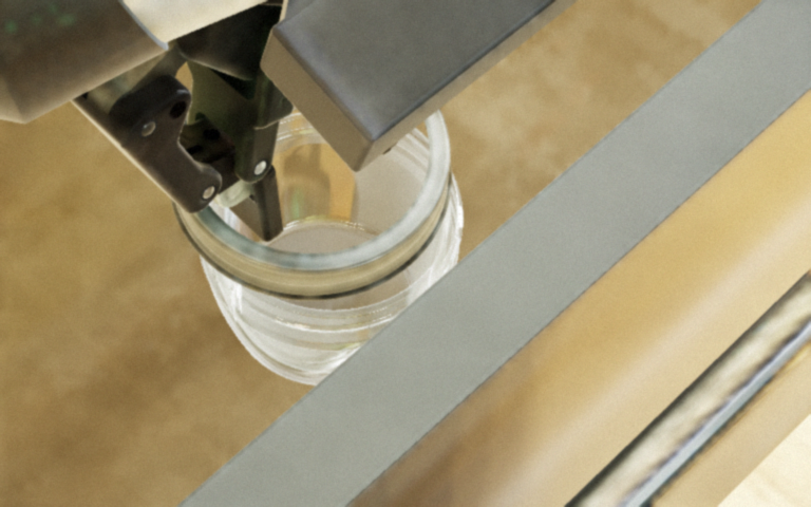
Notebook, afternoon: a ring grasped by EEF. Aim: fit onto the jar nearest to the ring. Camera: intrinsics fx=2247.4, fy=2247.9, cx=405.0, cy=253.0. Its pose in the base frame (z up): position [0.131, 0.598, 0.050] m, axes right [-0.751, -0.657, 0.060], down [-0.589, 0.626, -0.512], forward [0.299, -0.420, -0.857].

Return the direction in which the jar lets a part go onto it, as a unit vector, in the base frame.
[0.00, 0.00, -1.00]
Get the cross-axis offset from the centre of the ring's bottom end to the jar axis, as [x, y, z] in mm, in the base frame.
[-3.8, -6.3, 0.0]
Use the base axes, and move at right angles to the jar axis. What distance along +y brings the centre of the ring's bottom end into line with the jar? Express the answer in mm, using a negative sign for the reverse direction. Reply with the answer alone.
-6
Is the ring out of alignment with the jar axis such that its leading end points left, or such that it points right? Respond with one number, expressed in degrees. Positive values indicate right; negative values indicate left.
1
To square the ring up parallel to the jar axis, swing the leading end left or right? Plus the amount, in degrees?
left, 1 degree
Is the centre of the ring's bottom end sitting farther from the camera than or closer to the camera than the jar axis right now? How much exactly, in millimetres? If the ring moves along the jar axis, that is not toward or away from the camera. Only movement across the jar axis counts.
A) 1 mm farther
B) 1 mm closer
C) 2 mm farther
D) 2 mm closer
D
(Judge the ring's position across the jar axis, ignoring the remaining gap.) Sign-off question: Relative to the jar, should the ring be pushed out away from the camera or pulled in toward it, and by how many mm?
Out away from the camera, 2 mm
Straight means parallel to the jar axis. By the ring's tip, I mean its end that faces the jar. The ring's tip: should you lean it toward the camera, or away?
toward
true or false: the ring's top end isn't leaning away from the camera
true
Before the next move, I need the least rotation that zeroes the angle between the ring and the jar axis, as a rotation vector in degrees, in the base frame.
[3, 1, 0]
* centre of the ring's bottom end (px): (310, 175)
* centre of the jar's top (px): (330, 204)
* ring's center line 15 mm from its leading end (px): (310, 151)
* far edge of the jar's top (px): (336, 97)
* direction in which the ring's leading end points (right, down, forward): [-0.04, 0.47, 0.88]
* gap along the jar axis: 20 mm
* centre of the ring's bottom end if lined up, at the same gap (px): (332, 170)
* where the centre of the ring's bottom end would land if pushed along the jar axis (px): (308, 210)
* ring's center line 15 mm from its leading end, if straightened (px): (311, 148)
